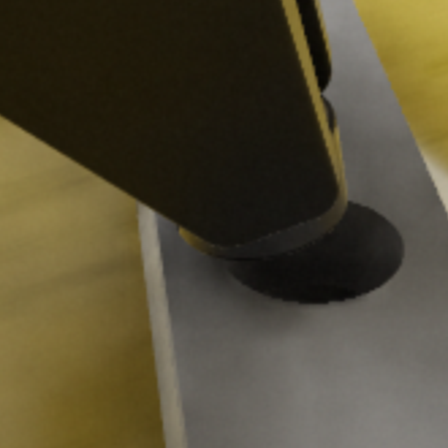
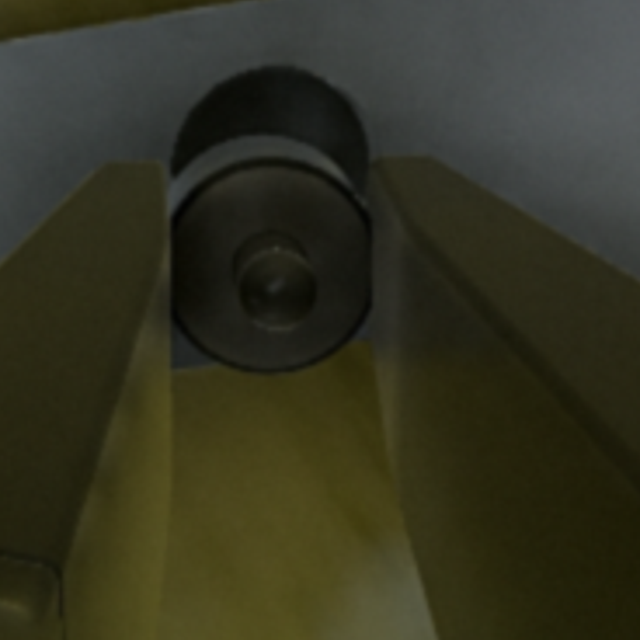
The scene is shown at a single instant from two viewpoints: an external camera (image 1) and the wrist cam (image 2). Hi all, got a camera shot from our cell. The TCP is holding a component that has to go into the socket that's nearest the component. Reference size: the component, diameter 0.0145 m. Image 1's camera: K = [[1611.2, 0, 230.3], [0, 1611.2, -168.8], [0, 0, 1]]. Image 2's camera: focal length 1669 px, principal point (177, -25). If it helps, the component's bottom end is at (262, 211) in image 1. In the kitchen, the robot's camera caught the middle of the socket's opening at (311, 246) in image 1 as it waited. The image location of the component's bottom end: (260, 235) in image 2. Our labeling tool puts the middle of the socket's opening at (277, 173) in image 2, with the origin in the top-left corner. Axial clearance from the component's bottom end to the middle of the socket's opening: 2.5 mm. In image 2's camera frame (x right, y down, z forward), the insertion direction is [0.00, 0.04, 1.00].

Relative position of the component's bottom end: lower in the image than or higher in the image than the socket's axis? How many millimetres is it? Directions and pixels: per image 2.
Lower, 4 mm
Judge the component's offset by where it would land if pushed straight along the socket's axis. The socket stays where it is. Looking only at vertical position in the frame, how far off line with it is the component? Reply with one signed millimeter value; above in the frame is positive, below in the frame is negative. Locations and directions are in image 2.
-4 mm
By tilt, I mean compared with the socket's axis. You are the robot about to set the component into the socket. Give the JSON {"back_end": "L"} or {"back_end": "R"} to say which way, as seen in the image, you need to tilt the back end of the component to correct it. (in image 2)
{"back_end": "L"}
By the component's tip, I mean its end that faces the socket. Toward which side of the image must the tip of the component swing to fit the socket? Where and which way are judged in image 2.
Right
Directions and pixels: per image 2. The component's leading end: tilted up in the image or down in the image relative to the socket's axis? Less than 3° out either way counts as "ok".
Up
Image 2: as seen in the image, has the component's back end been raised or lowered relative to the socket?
it's been lowered.
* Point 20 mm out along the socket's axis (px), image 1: (311, 31)
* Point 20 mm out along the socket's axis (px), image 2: (297, 199)
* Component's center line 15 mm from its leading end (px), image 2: (279, 296)
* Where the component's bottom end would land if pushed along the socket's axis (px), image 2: (258, 231)
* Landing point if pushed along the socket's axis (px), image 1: (262, 236)
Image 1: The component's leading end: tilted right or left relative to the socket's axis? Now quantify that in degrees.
Right, 7.7°
